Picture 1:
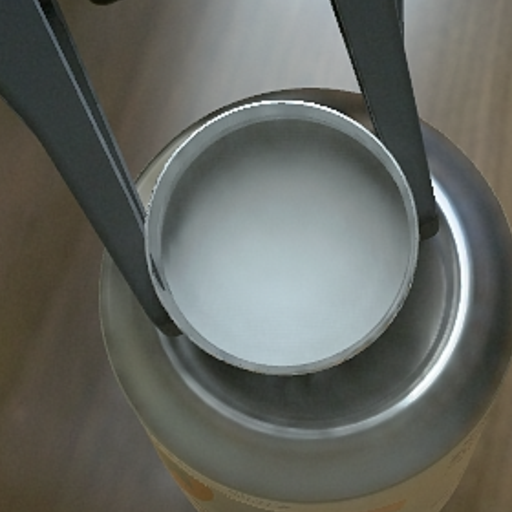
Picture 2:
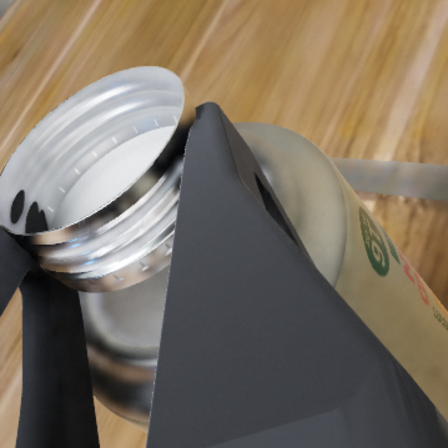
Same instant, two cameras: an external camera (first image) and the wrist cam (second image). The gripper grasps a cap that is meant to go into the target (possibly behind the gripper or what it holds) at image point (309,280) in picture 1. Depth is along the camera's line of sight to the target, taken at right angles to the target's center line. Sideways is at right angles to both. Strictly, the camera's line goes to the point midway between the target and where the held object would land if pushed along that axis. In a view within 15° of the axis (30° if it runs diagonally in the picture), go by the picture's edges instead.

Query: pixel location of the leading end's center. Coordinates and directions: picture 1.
(286, 245)
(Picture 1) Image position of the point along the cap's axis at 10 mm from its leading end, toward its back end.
(283, 240)
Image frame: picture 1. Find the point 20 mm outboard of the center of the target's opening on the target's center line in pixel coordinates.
(307, 253)
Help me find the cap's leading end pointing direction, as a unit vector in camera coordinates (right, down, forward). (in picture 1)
[0.06, 0.07, 1.00]
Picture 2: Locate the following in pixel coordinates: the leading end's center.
(138, 208)
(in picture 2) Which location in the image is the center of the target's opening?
(170, 235)
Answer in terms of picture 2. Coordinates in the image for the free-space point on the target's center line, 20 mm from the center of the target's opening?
(107, 179)
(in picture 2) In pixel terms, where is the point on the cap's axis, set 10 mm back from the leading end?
(107, 171)
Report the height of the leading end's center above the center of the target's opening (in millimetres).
13.6
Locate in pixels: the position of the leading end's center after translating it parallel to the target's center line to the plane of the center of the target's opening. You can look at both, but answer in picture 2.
(180, 245)
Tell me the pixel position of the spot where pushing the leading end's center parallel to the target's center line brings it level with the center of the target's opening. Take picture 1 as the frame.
(288, 264)
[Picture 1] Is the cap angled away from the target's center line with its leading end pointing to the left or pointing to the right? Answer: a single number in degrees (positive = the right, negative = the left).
1
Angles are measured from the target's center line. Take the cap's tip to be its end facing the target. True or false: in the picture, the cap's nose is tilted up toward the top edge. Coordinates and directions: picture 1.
True
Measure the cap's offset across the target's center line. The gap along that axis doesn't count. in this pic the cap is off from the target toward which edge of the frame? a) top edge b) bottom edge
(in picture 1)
a
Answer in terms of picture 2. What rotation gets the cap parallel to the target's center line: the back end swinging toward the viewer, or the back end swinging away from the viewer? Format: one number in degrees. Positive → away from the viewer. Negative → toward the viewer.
-4
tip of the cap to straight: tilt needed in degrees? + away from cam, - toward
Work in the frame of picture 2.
+4°
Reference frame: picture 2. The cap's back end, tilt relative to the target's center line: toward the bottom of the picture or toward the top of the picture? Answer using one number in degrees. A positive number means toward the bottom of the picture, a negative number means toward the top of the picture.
-7
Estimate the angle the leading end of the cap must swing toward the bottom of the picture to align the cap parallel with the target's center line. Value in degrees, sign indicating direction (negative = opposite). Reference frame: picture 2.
-7
